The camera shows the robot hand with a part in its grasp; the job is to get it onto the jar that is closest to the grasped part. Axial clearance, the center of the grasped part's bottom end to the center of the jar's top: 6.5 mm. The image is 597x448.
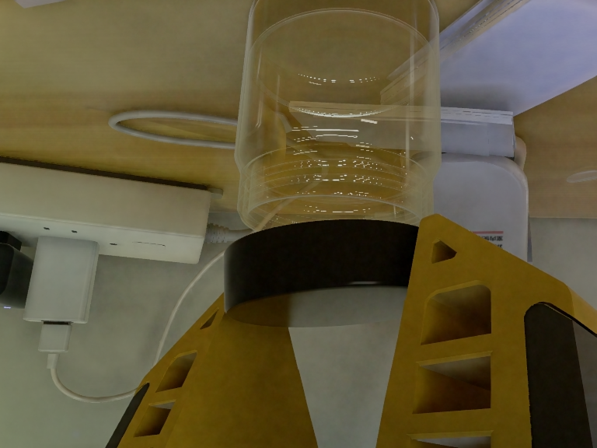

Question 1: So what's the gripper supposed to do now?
Swing the part's back end 7.1° to the left and 3.5° away from the viewer, pivoting on its leading end. Then slide it straight on.

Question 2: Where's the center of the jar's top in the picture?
[333, 224]

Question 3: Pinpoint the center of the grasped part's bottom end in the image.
[331, 251]

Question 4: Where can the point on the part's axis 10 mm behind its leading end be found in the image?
[335, 294]

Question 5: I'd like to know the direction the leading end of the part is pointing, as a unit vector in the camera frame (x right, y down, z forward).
[-0.06, -0.94, 0.34]

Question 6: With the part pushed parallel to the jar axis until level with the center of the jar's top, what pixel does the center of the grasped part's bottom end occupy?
[333, 224]
